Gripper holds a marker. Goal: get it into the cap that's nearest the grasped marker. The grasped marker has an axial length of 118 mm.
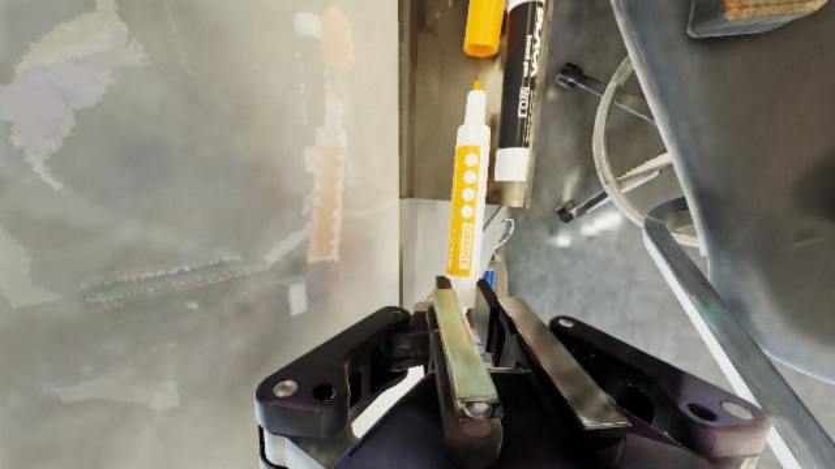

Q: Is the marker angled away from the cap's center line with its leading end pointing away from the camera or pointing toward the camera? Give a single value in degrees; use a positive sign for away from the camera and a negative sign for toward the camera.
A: 13

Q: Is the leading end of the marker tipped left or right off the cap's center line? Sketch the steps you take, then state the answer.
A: Leading end at (478, 81)
50 mm back along its center line: (470, 176)
If it were straight, that would be at (464, 178)
The difference has a component of 4.8 px right
At about 1.87 px/mm, that's 4.8 / 1.87 = 2.6 mm
Its back end leans asin(2.6 / 50) = 3° that way, so its leading end points left
So: left

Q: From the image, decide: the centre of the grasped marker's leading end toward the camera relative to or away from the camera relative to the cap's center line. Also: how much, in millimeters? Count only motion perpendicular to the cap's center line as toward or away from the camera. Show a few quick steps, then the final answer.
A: Leading end at (478, 81), cap at (480, 50)
Gap along the axis ≈ 16.6 mm
Pushed straight in, it lands at (483, 46)
Its miss has a component of 3.7 px toward the camera
Scale that way ≈ 0.78 px/mm
Offset = 3.7 / 0.78 = 4.7 mm
So: 4.7 mm toward

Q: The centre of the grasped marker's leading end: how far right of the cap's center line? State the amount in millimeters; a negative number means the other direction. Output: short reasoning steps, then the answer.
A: Leading end at (478, 81), cap at (480, 50)
Gap along the axis ≈ 16.6 mm
Pushed straight in, it lands at (483, 46)
Its miss has a component of 2.0 px right
Scale that way ≈ 1.94 px/mm
Offset = 2.0 / 1.94 = 1.0 mm
So: 1.0

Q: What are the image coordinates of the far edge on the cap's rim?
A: (479, 55)

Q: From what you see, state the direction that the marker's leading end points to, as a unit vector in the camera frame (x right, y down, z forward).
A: [0.09, -1.00, 0.02]

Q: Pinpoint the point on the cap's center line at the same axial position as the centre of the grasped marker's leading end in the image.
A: (475, 84)
